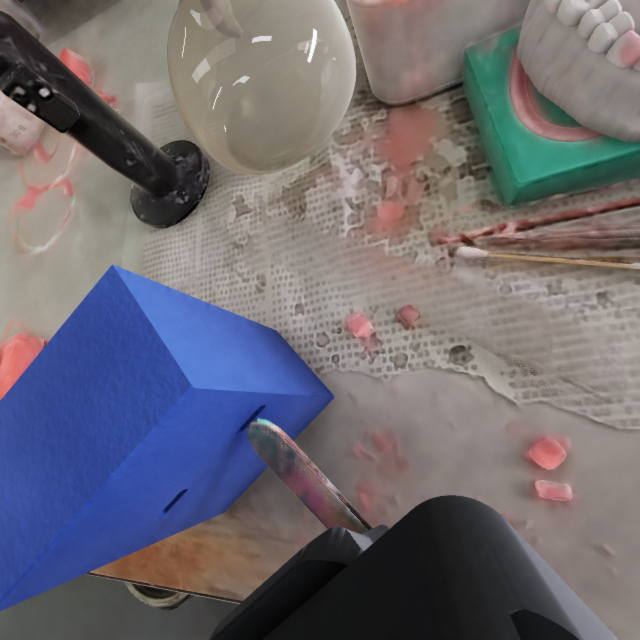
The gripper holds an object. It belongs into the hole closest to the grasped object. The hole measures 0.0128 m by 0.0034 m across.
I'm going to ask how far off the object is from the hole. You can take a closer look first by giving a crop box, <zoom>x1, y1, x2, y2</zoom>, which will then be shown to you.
<zoom>210, 380, 400, 570</zoom>
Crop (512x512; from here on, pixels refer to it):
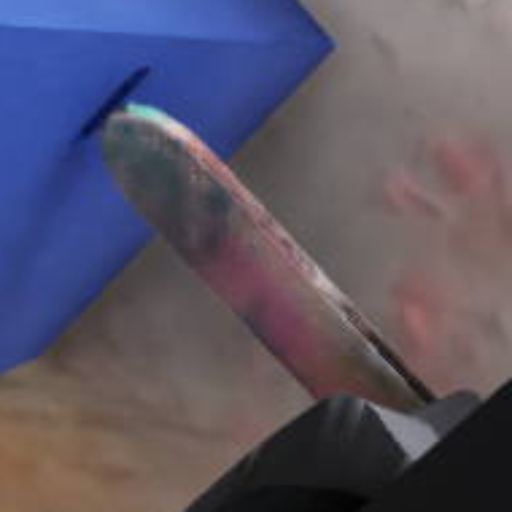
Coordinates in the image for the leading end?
[110, 113]
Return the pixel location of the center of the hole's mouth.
[109, 106]
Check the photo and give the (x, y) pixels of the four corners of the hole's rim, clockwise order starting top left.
[137, 67], [153, 67], [82, 143], [65, 145]
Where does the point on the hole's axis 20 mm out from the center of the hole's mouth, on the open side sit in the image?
[211, 248]
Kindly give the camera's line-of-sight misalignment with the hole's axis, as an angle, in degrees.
70°
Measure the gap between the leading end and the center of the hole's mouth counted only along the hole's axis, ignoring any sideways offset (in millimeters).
2 mm
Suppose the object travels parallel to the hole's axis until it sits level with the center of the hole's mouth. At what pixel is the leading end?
[102, 102]
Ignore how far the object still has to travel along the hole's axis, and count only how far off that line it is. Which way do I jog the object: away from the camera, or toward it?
away
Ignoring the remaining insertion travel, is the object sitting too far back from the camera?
No.
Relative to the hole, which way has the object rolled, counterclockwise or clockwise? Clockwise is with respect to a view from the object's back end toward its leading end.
counterclockwise
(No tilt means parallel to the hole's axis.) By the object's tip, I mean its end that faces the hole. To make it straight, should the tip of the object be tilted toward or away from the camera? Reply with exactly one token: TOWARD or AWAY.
AWAY
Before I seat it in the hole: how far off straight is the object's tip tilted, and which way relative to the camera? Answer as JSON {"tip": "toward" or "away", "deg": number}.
{"tip": "toward", "deg": 21}
